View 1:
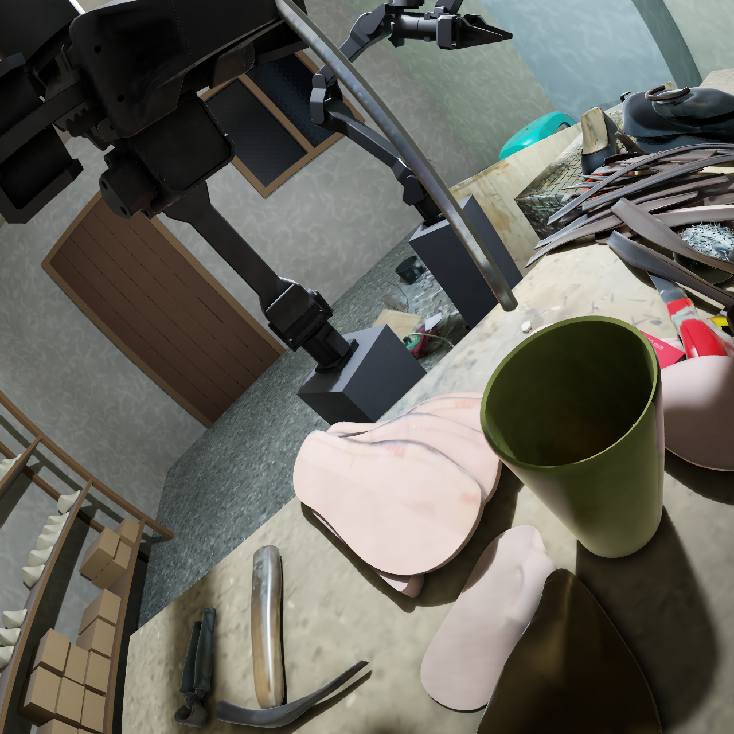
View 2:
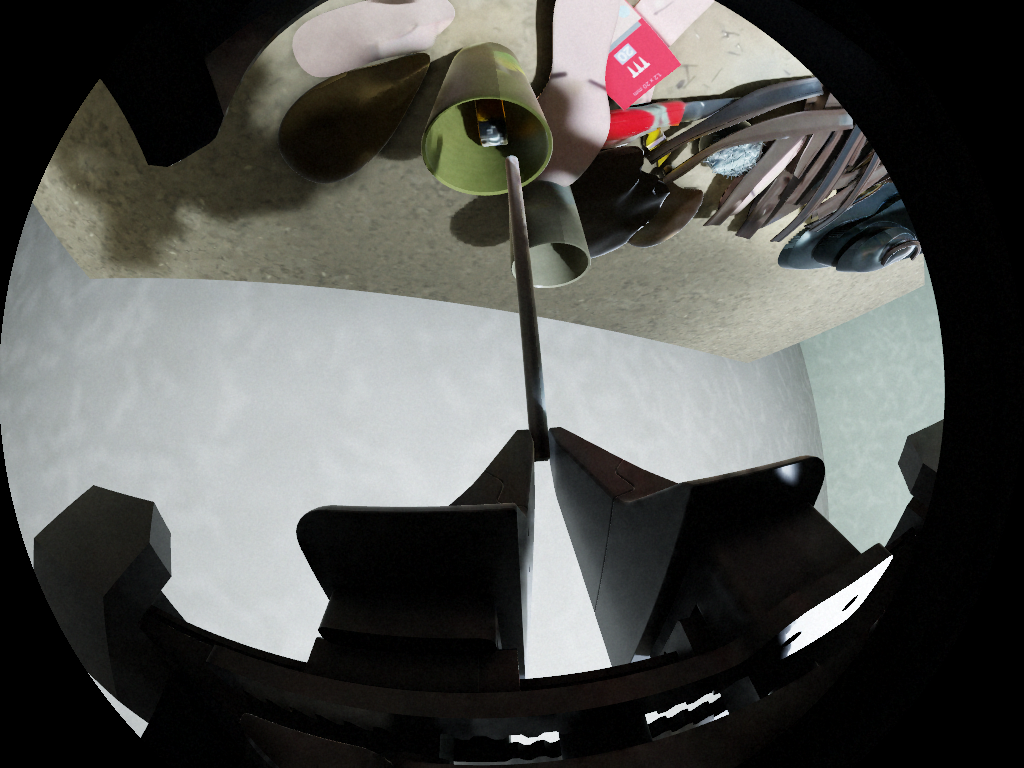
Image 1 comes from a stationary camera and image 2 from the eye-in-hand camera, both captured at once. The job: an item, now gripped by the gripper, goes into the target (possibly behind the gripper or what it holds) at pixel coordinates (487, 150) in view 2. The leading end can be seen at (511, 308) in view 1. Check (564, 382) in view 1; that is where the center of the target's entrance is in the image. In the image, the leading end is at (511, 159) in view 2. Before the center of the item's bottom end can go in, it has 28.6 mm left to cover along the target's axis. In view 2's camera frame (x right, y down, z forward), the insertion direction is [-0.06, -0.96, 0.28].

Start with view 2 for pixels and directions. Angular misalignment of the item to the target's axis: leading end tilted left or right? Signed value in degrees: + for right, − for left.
0

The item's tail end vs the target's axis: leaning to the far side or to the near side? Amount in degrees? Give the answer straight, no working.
far side, 1 deg

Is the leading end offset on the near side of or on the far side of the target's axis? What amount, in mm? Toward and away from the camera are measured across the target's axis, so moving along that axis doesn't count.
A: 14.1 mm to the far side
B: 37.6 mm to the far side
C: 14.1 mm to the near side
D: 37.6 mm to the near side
C

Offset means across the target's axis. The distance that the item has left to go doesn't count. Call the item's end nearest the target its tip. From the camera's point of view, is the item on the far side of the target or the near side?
The near side

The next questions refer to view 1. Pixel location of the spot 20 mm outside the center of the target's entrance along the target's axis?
(545, 345)

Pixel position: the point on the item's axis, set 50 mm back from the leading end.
(439, 192)

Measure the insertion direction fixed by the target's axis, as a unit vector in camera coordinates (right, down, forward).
[0.62, 0.66, 0.43]

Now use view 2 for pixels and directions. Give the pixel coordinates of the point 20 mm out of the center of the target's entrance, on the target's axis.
(487, 171)

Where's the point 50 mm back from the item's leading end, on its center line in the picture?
(519, 234)

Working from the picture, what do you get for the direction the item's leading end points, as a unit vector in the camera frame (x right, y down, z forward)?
[-0.07, -0.96, 0.27]

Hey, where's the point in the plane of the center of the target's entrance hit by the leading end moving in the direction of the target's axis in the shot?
(508, 129)

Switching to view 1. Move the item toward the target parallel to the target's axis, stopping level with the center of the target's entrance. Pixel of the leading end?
(540, 360)

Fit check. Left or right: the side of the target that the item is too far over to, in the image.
Left
